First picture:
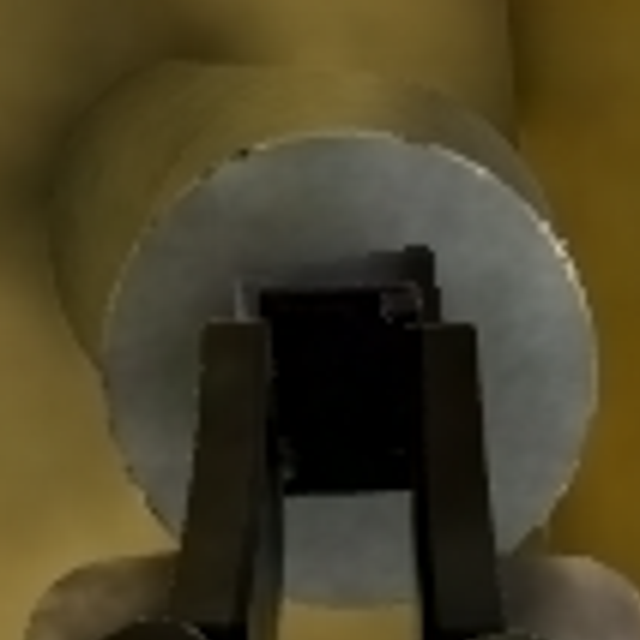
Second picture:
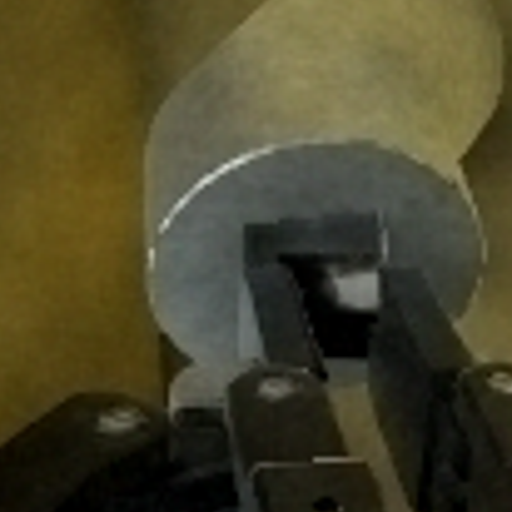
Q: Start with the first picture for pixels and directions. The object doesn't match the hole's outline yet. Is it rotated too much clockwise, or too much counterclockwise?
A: It's rotated too much clockwise.
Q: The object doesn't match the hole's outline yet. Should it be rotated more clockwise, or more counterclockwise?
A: It should be rotated more counterclockwise.
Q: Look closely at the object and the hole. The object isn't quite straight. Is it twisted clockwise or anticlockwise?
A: clockwise
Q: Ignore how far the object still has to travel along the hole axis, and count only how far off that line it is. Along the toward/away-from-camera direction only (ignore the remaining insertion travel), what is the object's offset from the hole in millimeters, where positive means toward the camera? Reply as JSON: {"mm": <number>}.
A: {"mm": 2}
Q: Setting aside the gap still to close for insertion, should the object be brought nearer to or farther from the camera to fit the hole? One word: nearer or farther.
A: farther
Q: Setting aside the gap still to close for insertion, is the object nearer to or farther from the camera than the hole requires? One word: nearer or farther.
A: nearer
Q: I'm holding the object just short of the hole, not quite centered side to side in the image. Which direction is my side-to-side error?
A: Leftward.
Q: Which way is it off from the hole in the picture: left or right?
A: Left
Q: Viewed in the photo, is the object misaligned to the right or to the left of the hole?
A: Left
